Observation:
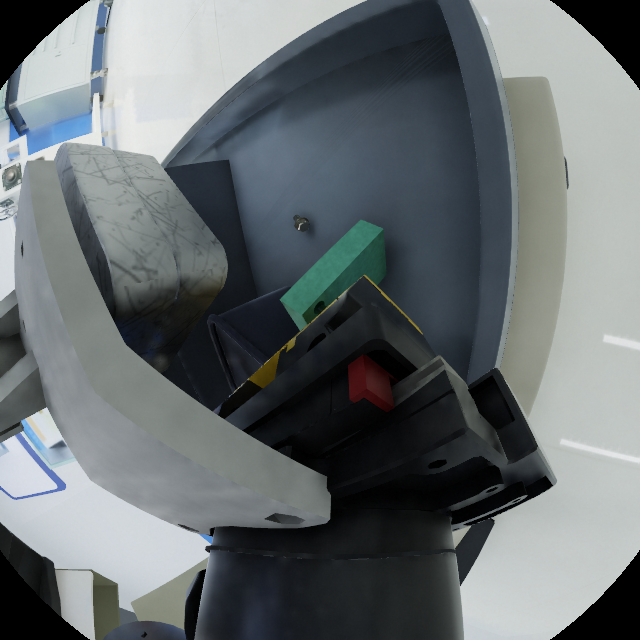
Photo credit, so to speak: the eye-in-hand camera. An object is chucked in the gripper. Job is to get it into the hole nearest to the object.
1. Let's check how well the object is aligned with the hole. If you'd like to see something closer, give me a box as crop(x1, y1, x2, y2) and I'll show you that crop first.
crop(270, 260, 370, 360)
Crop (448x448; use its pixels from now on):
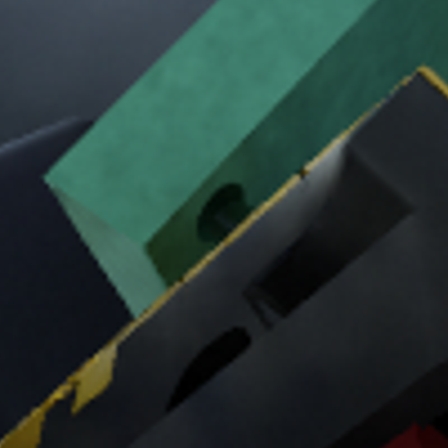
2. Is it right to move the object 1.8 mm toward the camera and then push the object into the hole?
Not yet. Swing the object's rear end 10.1 deg away from the camera, pivoting on its leading end. Then make that move, and push it straight in.
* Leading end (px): (230, 223)
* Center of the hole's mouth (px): (221, 213)
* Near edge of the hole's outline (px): (205, 203)
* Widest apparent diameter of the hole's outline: 69 px
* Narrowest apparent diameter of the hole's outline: 35 px
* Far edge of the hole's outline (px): (235, 222)
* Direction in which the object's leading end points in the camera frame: [-0.63, -0.46, 0.63]
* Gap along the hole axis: 0.7 mm
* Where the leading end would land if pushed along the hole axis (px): (225, 220)
